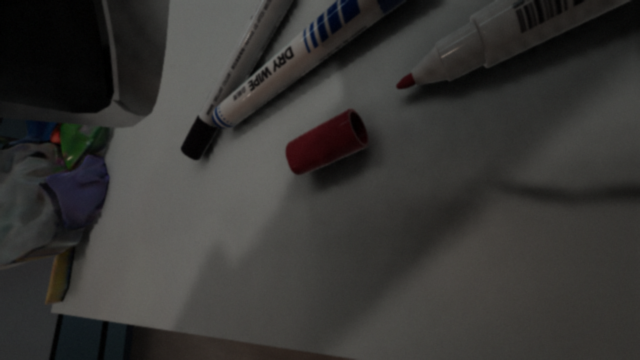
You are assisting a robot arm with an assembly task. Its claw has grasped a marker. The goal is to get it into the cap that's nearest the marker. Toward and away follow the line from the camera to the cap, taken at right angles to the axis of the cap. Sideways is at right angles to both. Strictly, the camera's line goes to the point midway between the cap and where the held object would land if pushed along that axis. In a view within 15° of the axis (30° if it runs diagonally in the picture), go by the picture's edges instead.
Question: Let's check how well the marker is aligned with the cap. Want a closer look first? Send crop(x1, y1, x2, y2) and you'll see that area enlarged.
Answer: crop(330, 20, 520, 210)
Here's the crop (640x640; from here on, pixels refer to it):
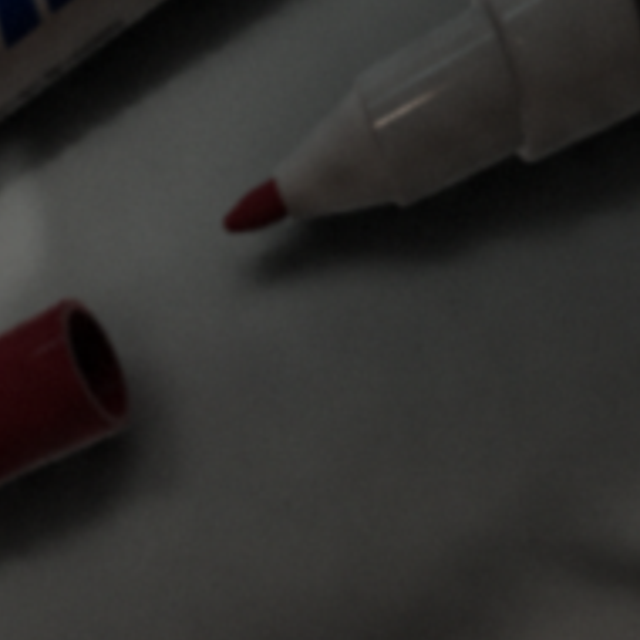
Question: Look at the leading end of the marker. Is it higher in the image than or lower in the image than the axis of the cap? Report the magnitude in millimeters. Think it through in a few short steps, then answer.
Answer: Leading end at (223, 227), cap at (98, 363)
Gap along the axis ≈ 15.1 mm
Pushed straight in, it lands at (93, 298)
Its miss has a component of 60.0 px up in the image
Scale that way ≈ 9.29 px/mm
Offset = 60.0 / 9.29 = 6.5 mm
=> 6.5 mm higher
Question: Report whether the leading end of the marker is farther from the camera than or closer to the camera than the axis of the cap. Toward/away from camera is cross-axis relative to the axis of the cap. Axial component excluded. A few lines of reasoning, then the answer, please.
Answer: Leading end at (223, 227), cap at (98, 363)
Gap along the axis ≈ 15.1 mm
Pushed straight in, it lands at (93, 298)
Its miss has a component of 22.1 px farther from the camera
Scale that way ≈ 2.91 px/mm
Offset = 22.1 / 2.91 = 7.6 mm
=> farther
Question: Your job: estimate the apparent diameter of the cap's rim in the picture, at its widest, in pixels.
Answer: 117
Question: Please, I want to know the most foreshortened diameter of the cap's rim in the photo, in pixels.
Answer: 38
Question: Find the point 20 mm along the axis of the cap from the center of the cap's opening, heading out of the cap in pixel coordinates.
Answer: (292, 269)
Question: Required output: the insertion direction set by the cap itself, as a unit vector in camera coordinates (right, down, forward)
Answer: [-0.78, 0.29, 0.55]
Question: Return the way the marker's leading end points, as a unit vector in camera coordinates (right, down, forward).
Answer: [-0.76, 0.27, 0.58]
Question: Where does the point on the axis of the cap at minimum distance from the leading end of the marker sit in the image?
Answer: (239, 295)
